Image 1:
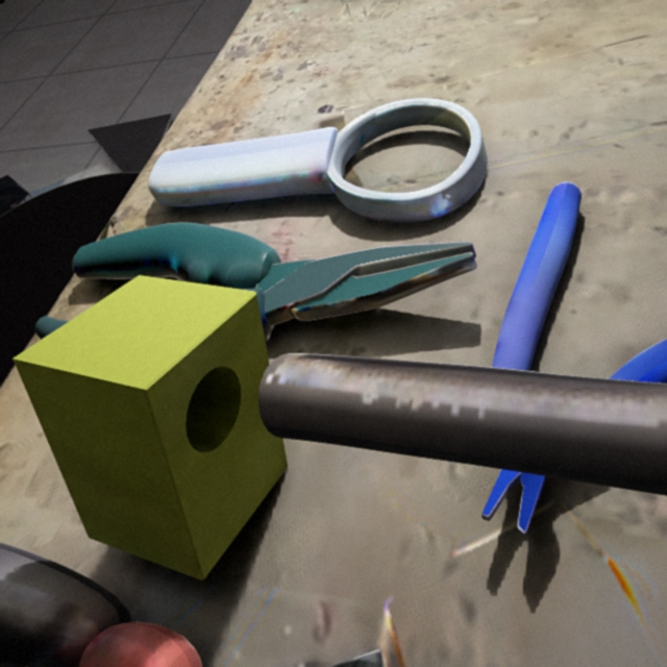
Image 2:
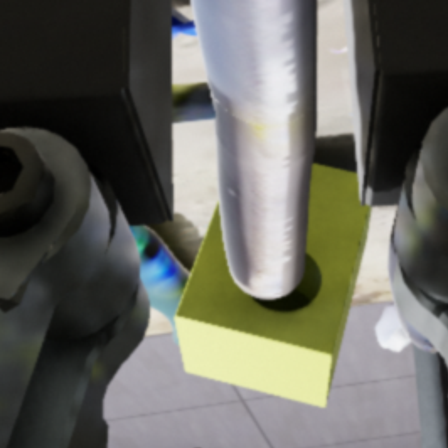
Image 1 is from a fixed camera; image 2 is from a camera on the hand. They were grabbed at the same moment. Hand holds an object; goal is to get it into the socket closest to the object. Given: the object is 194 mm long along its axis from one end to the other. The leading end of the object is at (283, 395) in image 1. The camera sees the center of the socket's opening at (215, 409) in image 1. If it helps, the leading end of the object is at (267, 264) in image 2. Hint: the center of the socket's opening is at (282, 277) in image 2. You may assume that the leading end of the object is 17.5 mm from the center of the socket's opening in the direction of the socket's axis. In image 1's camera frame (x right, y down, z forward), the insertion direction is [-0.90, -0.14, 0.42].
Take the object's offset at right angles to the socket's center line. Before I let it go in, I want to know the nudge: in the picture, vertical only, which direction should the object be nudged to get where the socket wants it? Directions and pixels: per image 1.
Down
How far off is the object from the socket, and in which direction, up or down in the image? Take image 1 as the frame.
6.2 mm up
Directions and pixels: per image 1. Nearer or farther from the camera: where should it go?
farther
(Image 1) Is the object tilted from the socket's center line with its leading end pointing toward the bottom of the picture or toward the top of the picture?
Down
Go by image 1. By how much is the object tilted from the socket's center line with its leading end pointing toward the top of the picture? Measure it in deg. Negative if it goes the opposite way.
-5
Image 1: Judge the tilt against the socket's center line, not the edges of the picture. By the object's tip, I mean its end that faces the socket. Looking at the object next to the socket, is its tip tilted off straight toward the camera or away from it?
Its tip is tilted off away from the camera.
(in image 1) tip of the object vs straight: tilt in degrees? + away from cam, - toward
+7°
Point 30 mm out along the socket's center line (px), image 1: (335, 438)
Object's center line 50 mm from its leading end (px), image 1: (523, 418)
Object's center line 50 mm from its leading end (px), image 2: (262, 178)
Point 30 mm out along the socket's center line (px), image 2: (283, 217)
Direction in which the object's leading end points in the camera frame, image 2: [-0.04, 0.48, 0.88]
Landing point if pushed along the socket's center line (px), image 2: (267, 296)
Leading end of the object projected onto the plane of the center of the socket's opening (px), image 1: (215, 380)
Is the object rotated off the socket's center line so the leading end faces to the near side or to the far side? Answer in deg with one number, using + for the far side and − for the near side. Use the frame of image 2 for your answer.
+9
